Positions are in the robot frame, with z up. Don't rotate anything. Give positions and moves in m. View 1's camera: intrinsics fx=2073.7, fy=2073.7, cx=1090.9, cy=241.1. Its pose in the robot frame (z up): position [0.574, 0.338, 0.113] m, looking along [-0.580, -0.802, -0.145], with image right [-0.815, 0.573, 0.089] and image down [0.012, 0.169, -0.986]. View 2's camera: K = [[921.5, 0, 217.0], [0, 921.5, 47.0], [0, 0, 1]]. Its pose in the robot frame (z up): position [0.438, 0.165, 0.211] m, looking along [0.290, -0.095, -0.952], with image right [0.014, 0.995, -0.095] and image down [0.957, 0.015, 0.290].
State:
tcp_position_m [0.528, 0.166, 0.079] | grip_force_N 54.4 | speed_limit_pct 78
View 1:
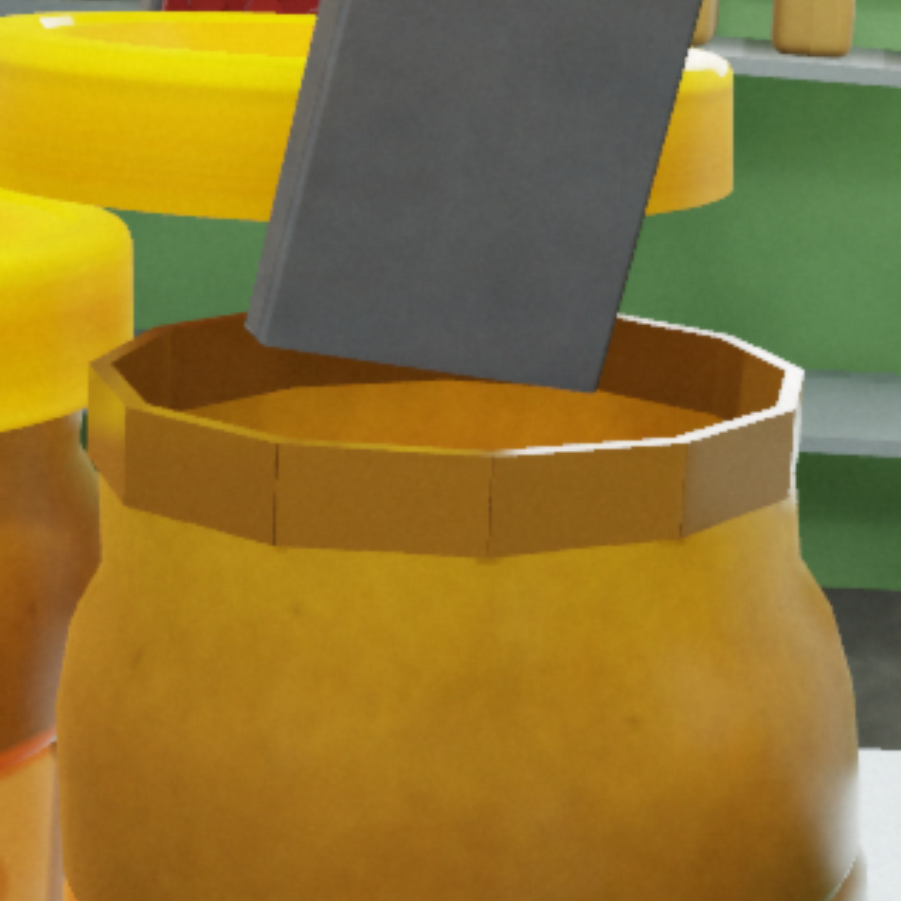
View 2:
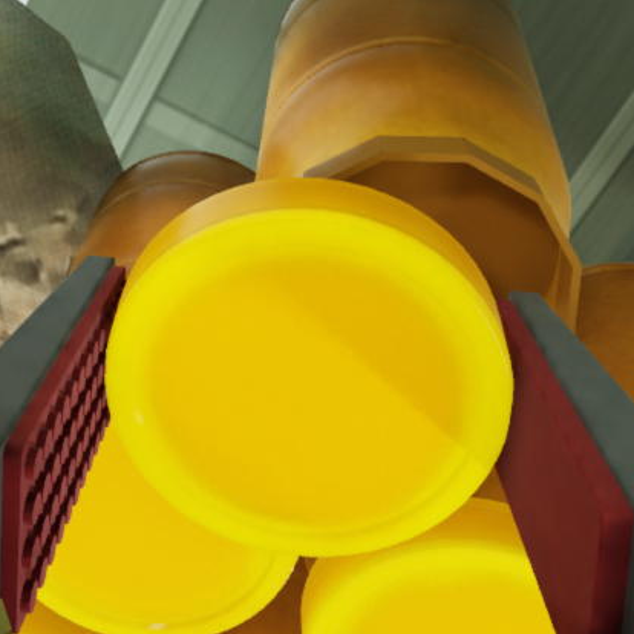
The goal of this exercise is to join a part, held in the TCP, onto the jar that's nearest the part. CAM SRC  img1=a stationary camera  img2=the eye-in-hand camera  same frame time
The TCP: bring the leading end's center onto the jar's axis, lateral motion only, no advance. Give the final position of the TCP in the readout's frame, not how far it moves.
[0.525, 0.184, 0.079]
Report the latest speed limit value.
78%
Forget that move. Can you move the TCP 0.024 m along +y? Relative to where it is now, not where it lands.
[0.000, 0.024, 0.000]
